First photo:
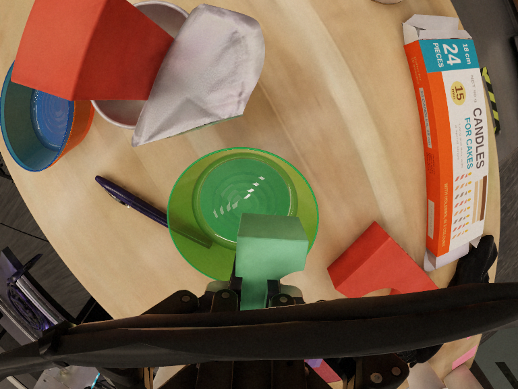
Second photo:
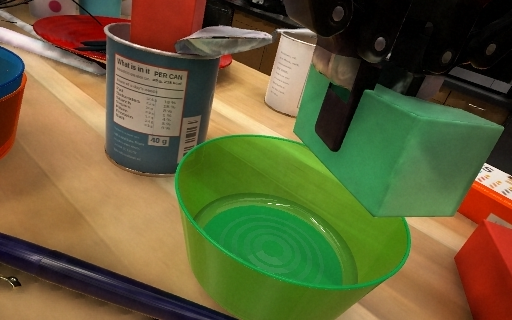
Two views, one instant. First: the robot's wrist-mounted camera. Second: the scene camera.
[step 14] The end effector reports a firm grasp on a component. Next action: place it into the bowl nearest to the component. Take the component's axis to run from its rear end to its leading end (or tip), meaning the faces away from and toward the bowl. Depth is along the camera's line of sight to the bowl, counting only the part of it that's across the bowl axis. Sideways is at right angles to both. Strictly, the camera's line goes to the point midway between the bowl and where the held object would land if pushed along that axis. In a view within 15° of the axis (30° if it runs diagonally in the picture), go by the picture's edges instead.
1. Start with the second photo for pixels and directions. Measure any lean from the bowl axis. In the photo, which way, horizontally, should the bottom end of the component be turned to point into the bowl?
Left

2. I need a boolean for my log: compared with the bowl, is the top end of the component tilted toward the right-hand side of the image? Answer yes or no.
no

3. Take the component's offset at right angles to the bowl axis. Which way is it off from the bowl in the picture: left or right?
Right

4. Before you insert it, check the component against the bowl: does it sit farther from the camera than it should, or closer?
Closer

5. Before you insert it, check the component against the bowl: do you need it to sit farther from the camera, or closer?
Farther

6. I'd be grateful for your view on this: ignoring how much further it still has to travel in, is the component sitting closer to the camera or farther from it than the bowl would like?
closer

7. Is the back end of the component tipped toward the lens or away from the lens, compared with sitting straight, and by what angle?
Away from the lens, 3°

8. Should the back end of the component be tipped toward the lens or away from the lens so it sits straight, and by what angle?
Toward the lens, 3°
